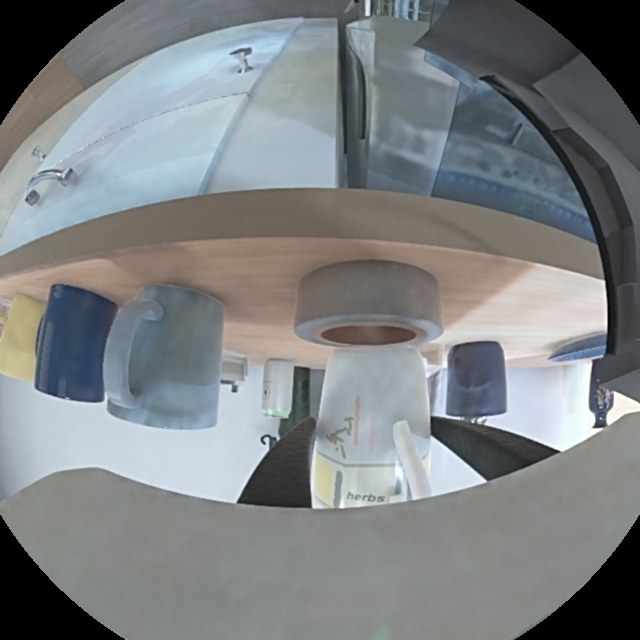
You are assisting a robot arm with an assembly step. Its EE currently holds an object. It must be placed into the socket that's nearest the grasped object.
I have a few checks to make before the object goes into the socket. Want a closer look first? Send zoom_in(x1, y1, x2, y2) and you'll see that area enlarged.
zoom_in(250, 300, 540, 590)
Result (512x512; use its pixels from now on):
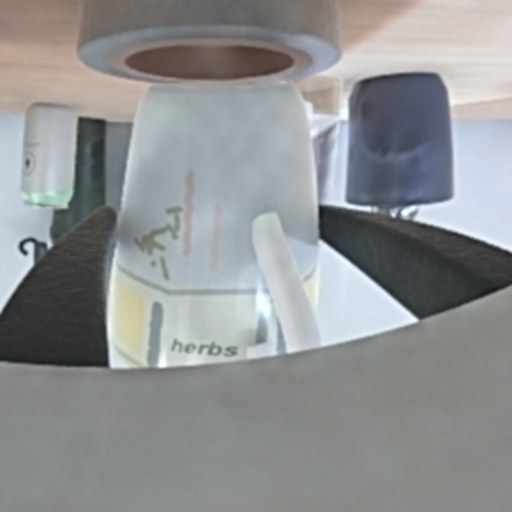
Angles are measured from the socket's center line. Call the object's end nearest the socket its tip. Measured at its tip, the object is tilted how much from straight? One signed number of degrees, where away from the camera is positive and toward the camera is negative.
-12°
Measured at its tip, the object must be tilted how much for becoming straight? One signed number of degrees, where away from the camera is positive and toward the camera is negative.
+12°
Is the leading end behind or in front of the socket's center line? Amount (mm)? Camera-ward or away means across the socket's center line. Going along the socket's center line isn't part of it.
Unclear from this view: somewhere between 18.0 mm in front and 5.0 mm in front. I'd look again from closer, or from another side.
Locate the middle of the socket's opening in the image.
(209, 65)
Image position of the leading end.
(222, 84)
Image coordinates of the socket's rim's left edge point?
(125, 65)
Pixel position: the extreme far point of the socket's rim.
(210, 80)
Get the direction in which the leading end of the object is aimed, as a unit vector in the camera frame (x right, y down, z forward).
[0.00, -1.00, 0.07]
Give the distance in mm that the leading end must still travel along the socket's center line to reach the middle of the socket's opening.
7.7 mm
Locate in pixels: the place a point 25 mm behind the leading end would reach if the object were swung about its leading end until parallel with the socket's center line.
(220, 164)
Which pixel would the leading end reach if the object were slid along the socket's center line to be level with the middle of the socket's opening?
(222, 60)
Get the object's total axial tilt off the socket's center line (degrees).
12
